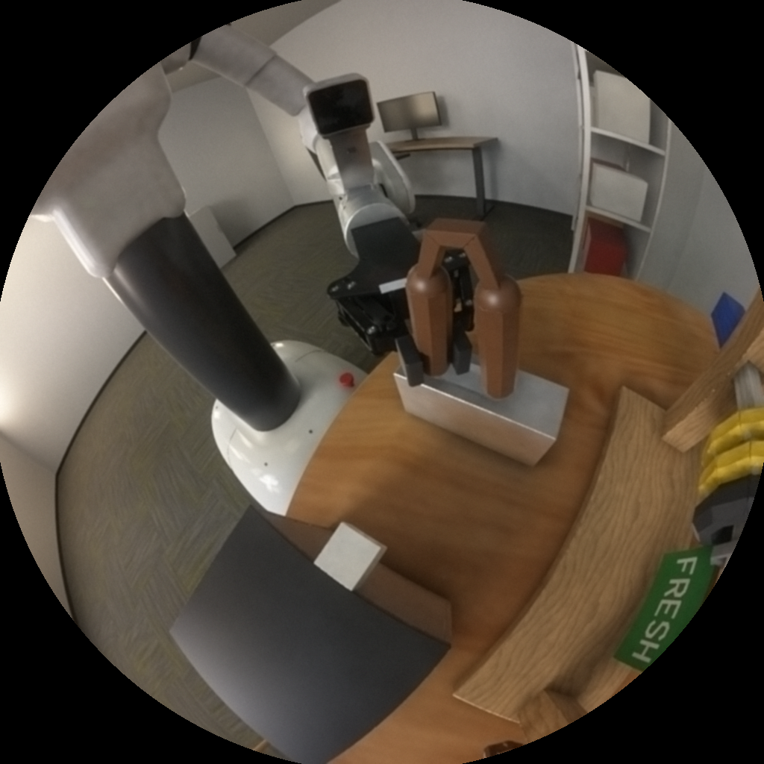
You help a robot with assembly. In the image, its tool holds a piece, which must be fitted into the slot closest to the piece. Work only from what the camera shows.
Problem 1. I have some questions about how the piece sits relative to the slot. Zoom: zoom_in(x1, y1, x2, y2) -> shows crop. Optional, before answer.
zoom_in(320, 170, 660, 510)
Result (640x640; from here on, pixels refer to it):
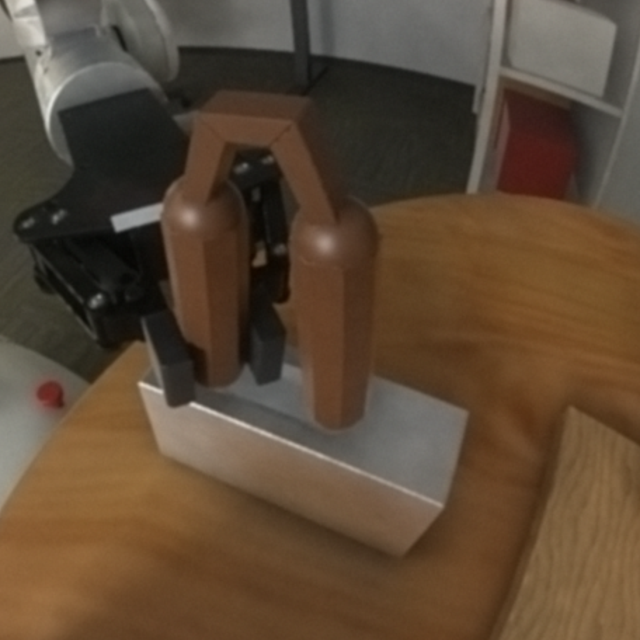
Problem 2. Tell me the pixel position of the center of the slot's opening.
[274, 385]
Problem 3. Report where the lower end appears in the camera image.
[274, 396]
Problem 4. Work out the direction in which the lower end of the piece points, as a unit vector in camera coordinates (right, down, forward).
[0.26, 0.55, 0.79]
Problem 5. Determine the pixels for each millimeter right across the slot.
3.4
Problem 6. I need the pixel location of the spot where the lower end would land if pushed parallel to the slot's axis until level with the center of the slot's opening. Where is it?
[274, 410]
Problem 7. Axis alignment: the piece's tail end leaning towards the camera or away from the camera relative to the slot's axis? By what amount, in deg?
1 deg towards
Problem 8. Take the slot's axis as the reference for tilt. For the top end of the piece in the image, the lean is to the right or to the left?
left
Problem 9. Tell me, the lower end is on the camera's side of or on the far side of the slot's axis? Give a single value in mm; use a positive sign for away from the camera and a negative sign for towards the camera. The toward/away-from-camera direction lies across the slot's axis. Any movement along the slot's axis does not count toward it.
-8.4
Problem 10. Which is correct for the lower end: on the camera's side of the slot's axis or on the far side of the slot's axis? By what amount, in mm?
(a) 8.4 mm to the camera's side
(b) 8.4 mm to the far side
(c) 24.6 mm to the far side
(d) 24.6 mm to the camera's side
a
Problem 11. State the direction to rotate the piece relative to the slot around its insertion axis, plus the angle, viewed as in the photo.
clockwise, 2°
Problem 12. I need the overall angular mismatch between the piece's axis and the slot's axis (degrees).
2
